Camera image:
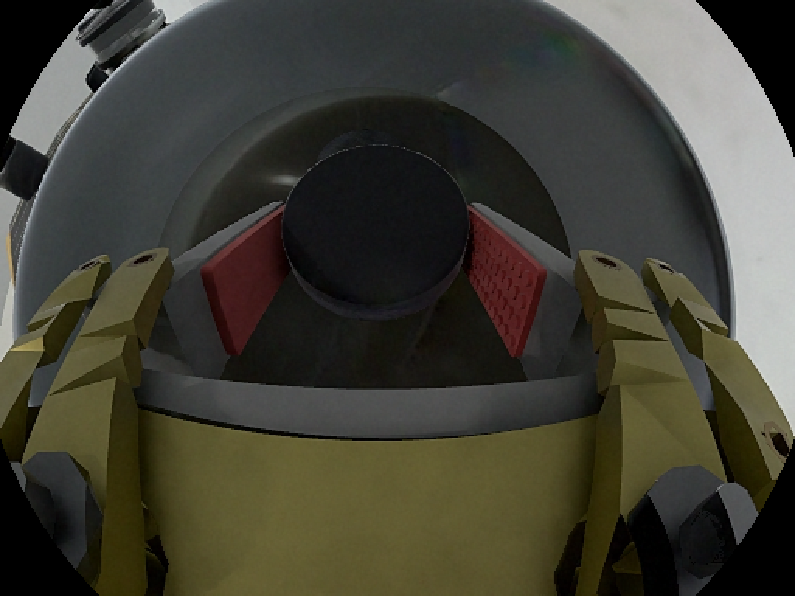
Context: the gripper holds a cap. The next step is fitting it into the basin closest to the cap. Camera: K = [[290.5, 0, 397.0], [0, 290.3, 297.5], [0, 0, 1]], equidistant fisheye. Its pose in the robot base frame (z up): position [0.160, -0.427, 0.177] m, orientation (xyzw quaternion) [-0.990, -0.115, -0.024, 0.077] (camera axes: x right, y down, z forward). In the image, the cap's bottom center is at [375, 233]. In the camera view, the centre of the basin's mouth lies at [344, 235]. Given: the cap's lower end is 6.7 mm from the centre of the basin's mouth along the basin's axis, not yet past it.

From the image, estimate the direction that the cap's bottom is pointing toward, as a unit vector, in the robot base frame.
[0.06, -0.13, -0.99]
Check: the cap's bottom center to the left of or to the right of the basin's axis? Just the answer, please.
right
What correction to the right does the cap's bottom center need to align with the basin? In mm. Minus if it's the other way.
-11.2
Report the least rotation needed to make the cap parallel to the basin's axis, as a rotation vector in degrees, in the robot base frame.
[8, 3, 0]
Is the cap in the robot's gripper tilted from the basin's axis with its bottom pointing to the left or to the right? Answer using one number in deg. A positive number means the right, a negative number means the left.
0
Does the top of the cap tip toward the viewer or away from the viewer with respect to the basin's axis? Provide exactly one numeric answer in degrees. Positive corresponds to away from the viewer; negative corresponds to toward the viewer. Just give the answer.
+8
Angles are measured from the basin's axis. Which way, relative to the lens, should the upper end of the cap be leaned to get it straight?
Toward the lens
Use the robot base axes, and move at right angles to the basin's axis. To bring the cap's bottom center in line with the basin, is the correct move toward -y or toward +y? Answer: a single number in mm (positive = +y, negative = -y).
-0.8
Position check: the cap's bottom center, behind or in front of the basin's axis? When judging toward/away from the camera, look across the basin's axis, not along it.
in front
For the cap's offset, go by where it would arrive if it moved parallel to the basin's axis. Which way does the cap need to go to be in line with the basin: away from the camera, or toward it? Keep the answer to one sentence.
It needs to go away from the camera.
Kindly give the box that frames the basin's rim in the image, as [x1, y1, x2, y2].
[98, 37, 628, 561]
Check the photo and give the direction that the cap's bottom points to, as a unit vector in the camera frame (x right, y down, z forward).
[-0.04, 0.29, 0.96]
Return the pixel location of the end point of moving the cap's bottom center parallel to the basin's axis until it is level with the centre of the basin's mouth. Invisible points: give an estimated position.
[376, 240]
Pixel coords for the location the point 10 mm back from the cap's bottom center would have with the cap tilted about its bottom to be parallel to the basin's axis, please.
[375, 221]
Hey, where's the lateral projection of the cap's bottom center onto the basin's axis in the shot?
[341, 228]
